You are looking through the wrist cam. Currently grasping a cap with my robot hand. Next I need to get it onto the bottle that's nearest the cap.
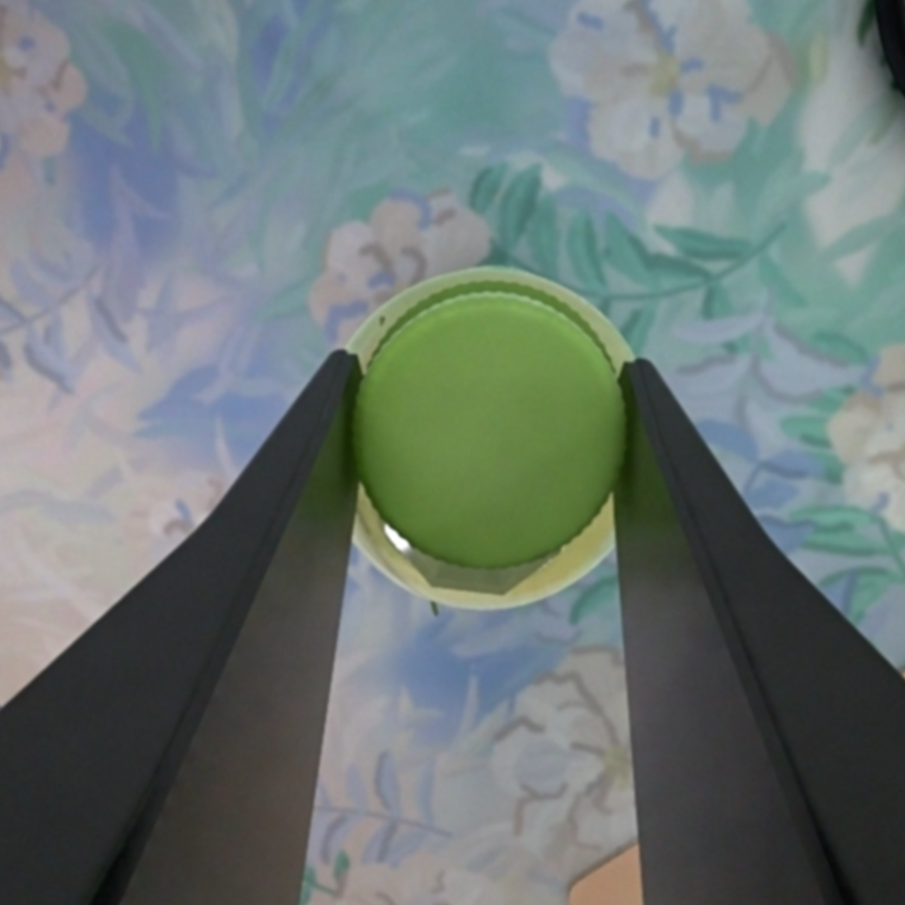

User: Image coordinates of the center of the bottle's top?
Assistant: [477, 506]
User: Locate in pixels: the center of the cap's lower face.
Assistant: [488, 413]
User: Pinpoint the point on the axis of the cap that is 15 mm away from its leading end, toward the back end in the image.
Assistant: [488, 434]
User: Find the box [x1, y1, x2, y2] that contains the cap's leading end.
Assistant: [359, 280, 619, 540]
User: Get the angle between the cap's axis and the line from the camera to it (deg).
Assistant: 9 deg
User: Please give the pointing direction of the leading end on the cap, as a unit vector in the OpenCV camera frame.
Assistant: [0.05, -0.18, 0.98]
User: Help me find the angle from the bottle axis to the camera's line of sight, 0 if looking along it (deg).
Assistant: 14 deg
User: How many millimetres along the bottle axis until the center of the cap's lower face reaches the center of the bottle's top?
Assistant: Hard to tell when looking along the axis: probably 3 to 17 mm. A look from the side would help.
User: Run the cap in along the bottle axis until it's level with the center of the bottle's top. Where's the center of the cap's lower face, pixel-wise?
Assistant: [490, 401]
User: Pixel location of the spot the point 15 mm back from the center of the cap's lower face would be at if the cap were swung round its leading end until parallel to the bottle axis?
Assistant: [487, 433]
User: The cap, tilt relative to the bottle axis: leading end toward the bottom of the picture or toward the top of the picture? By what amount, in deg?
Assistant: Up, 1 deg
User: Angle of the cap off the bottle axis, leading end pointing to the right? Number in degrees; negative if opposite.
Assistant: -1
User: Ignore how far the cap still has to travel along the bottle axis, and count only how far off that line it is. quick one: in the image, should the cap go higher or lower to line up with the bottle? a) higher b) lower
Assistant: b
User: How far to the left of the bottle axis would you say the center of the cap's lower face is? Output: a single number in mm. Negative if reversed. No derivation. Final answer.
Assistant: -1.6
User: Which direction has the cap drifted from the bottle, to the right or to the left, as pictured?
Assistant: It has drifted to the right.
